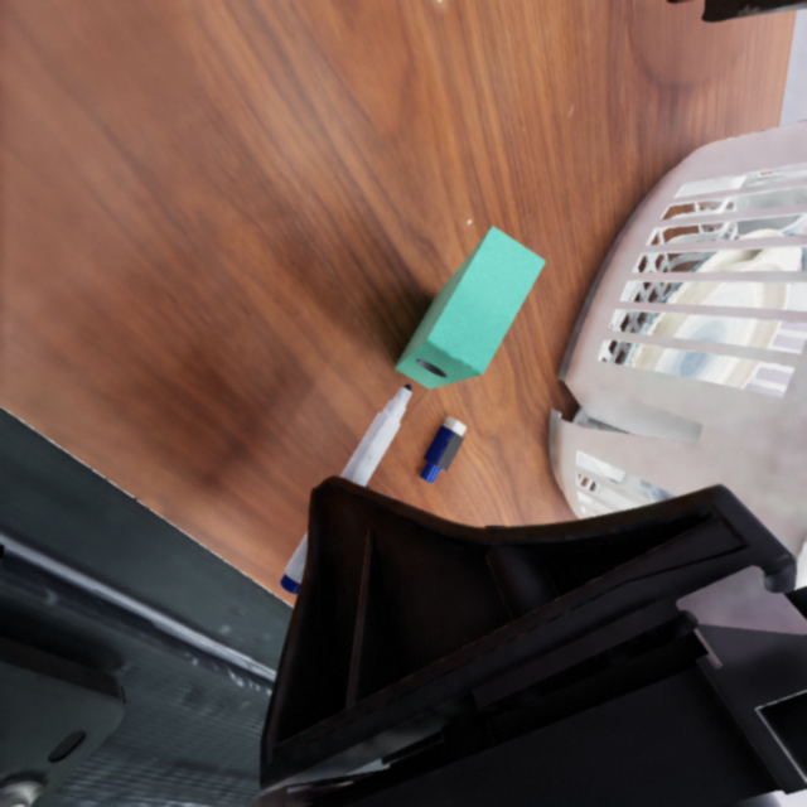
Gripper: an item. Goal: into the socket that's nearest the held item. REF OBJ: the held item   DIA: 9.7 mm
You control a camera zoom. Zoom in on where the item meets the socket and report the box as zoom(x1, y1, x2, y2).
zoom(290, 300, 470, 480)
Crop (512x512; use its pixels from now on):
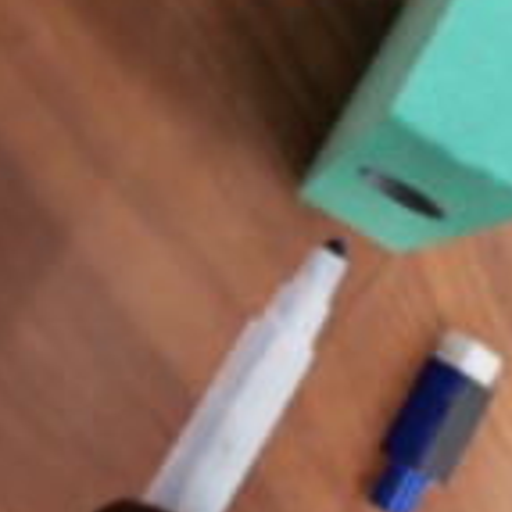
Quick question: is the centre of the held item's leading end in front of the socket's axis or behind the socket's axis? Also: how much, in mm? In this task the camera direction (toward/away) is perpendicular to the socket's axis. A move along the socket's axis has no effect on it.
Unclear from this view: somewhere between 11.0 mm in front and 0.0 mm. I'd look again from closer, or from another side.
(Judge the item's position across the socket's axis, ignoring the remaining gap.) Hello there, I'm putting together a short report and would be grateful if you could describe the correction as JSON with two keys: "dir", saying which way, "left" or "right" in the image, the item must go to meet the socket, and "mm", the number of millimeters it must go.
{"dir": "right", "mm": 4.4}
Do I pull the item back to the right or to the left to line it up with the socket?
right
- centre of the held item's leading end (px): (339, 240)
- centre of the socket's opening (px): (402, 194)
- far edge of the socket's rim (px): (397, 201)
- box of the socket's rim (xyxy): [364, 170, 441, 217]
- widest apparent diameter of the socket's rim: 89 px
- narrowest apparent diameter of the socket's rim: 18 px
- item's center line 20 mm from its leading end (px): (264, 367)
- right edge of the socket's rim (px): (440, 216)
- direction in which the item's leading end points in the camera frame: [0.50, -0.85, 0.16]
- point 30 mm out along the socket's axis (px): (295, 380)
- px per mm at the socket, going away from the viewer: 1.5
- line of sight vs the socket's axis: 78°
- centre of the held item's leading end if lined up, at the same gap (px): (364, 260)
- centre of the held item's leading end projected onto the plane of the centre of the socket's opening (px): (378, 172)
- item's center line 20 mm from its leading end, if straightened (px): (265, 369)
